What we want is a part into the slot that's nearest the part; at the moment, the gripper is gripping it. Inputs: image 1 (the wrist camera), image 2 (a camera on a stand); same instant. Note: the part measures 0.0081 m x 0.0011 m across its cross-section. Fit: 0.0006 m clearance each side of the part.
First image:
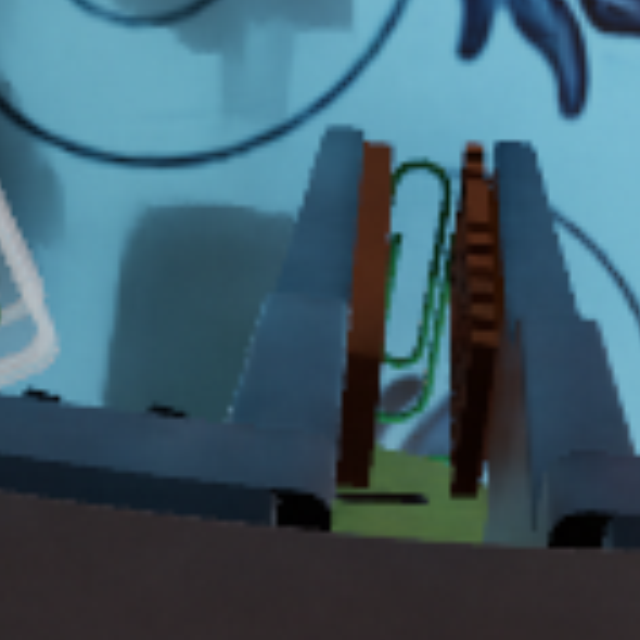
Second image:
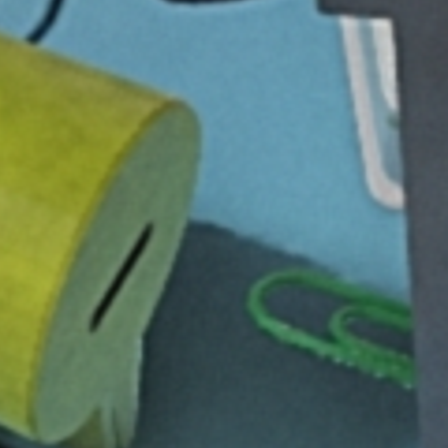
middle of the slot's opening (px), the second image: (121,276)
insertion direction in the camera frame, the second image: [-0.85, -0.38, 0.36]
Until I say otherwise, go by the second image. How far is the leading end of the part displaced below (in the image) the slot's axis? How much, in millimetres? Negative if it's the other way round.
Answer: -2.9
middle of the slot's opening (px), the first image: (380,497)
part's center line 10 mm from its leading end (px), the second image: (377,333)
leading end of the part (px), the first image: (386,423)
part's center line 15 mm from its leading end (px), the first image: (409,292)
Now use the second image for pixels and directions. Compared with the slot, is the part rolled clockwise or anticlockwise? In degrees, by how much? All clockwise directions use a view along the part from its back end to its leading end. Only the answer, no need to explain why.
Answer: 18 degrees clockwise
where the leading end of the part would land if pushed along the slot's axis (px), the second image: (131,240)
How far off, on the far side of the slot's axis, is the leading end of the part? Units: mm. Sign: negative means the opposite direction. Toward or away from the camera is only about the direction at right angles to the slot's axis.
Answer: -1.3
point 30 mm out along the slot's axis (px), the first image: (427,239)
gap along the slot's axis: 10.1 mm
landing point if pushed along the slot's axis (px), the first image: (371,507)
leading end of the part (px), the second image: (251,288)
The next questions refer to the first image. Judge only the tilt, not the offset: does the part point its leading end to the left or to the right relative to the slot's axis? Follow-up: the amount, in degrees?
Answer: 0 degrees
